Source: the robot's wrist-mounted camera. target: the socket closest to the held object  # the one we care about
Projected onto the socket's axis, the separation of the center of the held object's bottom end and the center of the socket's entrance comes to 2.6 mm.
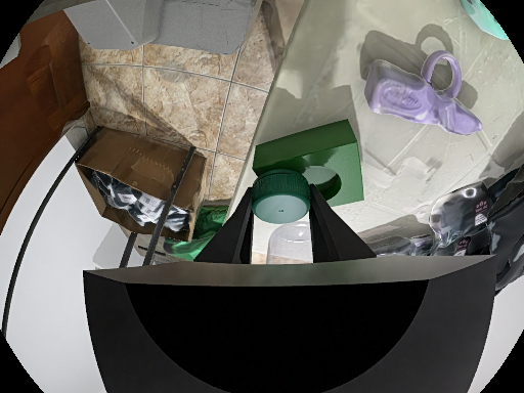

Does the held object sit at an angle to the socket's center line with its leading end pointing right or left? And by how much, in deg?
left, 4°

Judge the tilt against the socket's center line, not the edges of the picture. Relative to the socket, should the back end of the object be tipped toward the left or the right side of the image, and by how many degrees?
Toward the left side, 4 degrees

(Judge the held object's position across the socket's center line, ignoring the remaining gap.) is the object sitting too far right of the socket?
no

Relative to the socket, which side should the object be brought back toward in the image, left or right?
Right

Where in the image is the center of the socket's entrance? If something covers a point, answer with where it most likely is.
(312, 187)

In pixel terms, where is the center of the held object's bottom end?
(280, 189)

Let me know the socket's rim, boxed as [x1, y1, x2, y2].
[282, 165, 341, 204]

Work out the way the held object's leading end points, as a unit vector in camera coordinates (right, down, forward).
[0.02, -0.79, 0.61]

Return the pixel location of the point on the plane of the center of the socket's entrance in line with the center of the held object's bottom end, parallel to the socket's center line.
(280, 186)

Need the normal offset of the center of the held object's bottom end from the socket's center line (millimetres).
24.0 mm
